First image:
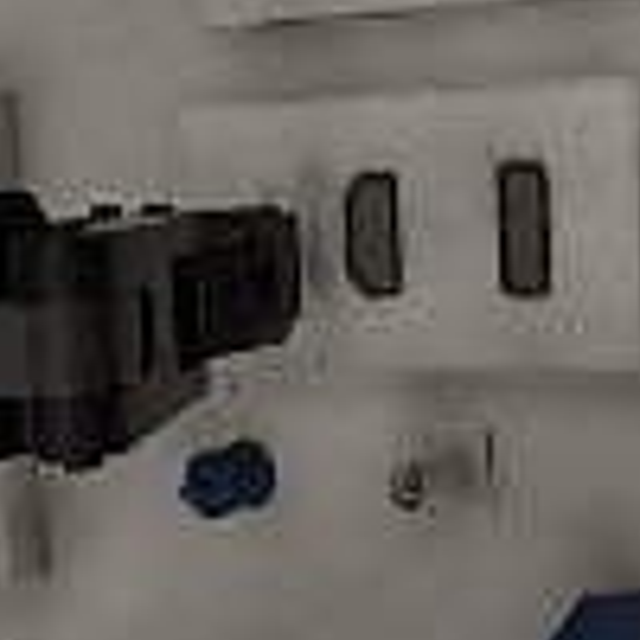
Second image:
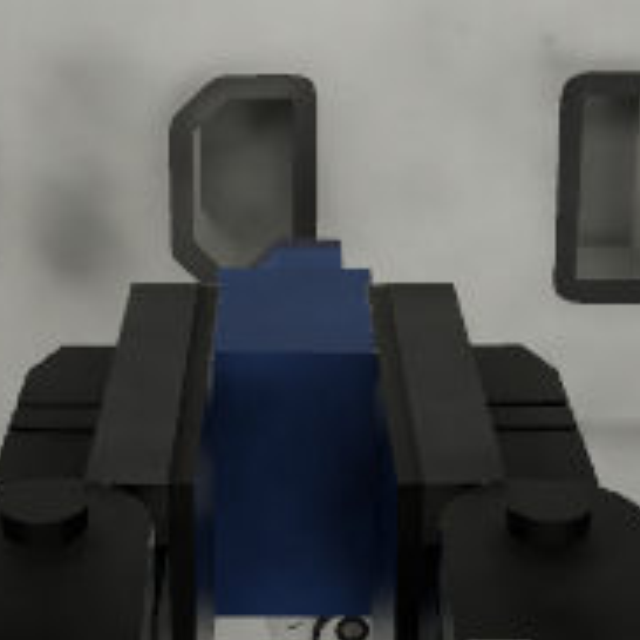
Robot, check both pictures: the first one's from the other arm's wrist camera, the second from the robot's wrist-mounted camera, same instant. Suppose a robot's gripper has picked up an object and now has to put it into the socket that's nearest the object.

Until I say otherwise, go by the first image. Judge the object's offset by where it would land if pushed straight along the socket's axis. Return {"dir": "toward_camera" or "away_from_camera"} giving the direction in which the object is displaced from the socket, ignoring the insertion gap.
{"dir": "toward_camera"}
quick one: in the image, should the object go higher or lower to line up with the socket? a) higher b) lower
a
